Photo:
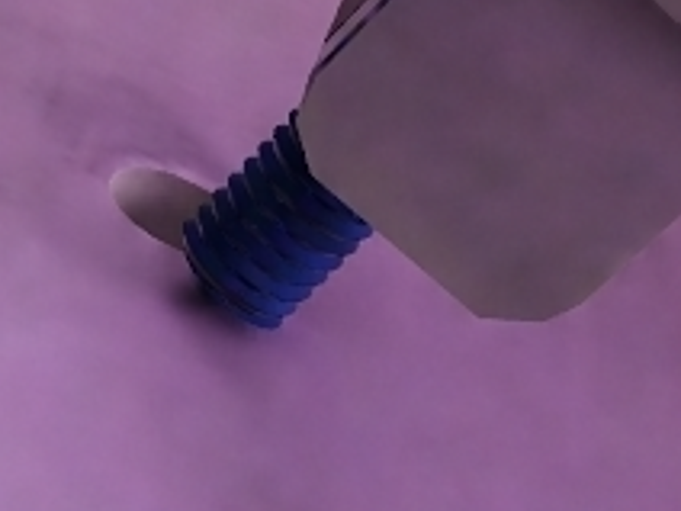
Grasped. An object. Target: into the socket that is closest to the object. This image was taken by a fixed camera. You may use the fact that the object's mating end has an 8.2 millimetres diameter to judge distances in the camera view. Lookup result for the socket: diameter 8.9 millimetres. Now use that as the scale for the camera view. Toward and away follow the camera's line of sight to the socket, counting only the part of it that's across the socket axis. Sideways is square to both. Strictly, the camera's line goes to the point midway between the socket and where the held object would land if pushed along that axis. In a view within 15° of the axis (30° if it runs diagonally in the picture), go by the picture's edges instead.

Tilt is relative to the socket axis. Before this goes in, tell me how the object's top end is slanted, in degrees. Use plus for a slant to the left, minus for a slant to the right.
-15.5°

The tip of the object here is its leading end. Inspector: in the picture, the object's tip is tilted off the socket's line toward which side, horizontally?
Left

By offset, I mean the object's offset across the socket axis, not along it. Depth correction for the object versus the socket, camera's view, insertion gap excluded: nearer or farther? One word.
farther

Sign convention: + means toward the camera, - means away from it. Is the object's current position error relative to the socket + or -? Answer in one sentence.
The error is +.

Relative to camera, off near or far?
Near

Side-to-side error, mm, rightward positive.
4.4 mm

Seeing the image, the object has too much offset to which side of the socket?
The right
